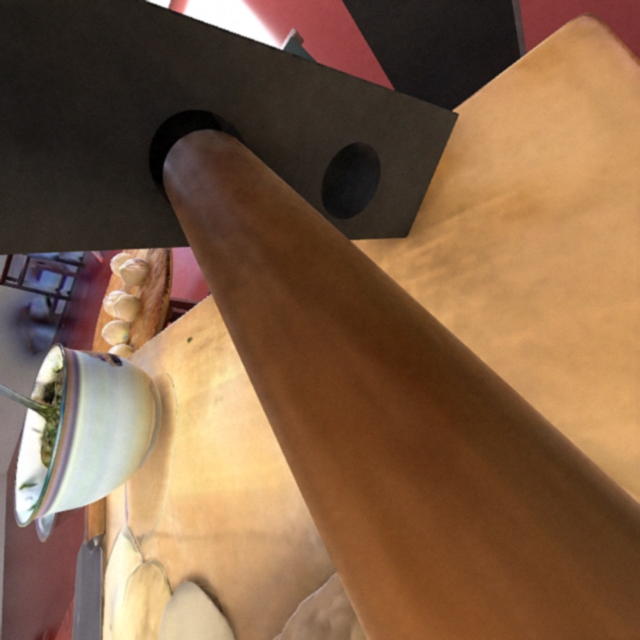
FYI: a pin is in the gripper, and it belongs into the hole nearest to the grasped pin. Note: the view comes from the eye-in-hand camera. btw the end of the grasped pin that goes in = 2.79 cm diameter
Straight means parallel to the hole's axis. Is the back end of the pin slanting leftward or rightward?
It slants leftward.
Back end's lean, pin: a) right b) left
b
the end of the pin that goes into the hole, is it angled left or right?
right
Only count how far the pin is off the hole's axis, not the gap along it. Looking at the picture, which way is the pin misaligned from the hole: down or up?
Down
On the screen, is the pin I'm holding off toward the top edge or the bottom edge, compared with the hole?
bottom
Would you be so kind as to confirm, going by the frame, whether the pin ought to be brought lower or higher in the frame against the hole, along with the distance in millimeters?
Higher, 2 mm
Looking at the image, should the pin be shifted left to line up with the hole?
Yes
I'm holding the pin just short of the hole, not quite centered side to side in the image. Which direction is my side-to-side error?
Rightward.
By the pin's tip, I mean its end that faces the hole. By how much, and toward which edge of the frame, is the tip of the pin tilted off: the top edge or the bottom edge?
3° toward the top edge
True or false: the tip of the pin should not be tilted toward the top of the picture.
True
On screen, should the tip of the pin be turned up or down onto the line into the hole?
down
